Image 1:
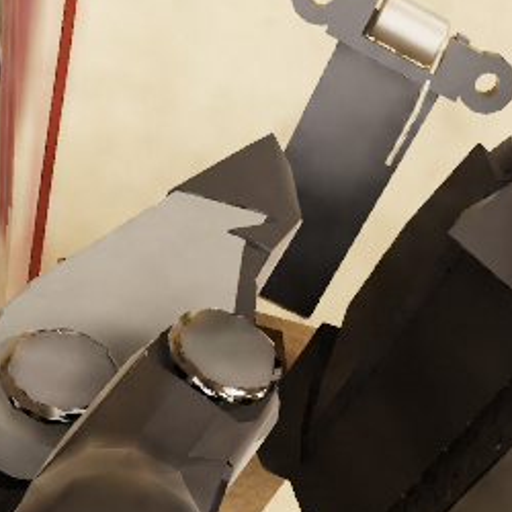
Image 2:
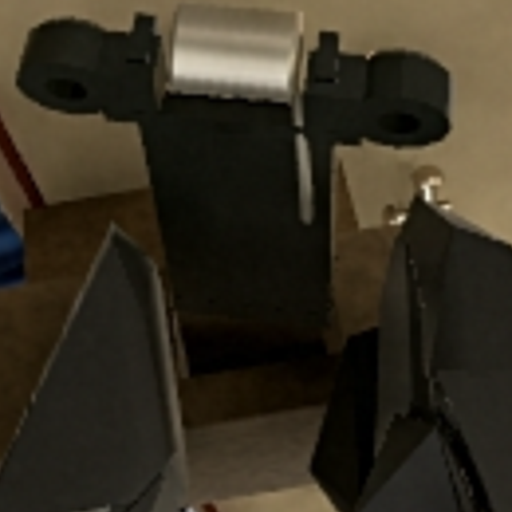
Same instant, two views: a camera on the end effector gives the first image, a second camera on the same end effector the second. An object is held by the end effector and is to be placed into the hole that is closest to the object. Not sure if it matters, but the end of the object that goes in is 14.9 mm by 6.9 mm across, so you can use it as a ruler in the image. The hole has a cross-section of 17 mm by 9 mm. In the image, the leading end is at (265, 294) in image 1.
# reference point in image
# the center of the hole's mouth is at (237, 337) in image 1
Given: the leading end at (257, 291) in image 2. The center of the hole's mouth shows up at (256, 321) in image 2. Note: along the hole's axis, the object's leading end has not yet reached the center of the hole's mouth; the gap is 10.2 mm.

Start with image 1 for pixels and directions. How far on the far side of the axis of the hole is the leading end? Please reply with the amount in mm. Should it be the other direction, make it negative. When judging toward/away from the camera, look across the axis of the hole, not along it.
0
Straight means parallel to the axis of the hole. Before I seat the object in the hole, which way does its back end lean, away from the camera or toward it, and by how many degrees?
Away from the camera, by 5 degrees.
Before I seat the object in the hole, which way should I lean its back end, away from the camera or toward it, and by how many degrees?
Toward the camera, by 5 degrees.
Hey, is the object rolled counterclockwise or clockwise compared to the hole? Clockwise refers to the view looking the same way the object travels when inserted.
Clockwise
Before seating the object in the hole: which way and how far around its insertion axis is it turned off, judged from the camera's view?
clockwise 16°
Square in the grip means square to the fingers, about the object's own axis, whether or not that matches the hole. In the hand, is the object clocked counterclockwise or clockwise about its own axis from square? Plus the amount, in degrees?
Clockwise, 11°
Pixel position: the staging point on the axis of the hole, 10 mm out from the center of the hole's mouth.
(263, 294)
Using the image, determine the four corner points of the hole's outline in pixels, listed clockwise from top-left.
(188, 305), (282, 331), (287, 369), (188, 344)
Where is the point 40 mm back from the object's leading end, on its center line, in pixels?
(388, 66)
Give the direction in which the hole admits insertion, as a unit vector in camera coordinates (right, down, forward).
[-0.46, 0.73, 0.50]
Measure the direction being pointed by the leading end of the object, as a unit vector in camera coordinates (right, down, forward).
[-0.45, 0.78, 0.43]
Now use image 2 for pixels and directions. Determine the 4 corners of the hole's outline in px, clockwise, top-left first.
(169, 292), (329, 265), (345, 350), (180, 378)
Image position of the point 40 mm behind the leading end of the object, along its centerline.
(240, 86)
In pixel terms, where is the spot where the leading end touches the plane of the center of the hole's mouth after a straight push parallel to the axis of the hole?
(259, 320)
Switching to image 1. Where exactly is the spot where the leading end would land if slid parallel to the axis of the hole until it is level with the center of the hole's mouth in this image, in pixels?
(239, 338)
